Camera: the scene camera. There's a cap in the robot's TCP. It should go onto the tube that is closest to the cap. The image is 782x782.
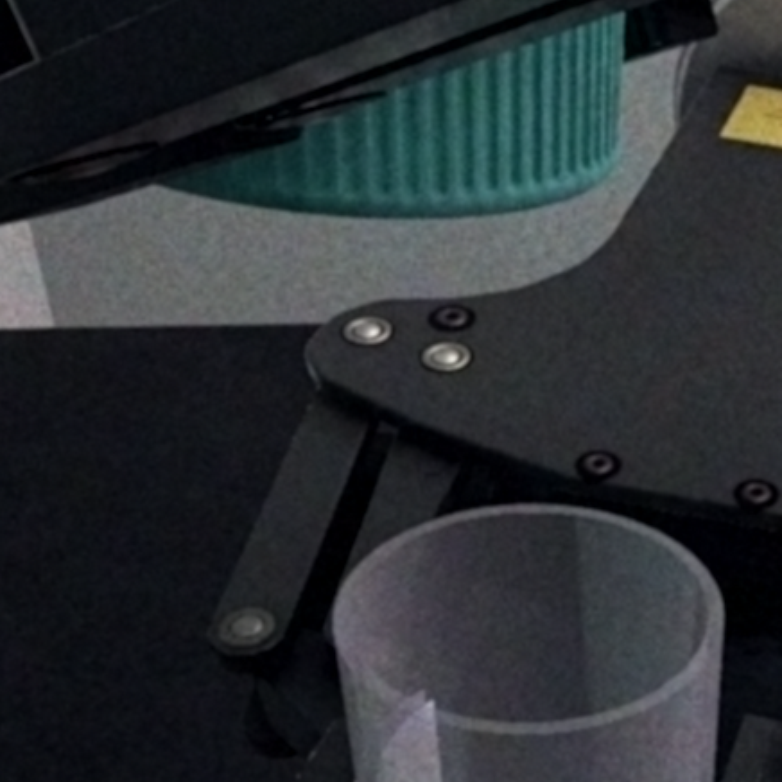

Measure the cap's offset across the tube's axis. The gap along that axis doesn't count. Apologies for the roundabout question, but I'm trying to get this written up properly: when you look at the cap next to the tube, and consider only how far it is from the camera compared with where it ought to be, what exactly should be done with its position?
Move it closer to the camera
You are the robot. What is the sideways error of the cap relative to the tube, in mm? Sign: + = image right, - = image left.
-10 mm
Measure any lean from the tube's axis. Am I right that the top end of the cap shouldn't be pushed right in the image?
Yes
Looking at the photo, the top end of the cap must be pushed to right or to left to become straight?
left
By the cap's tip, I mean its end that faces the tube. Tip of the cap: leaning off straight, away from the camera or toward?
Toward
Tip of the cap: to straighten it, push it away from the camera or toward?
Away
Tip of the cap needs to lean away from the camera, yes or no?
Yes
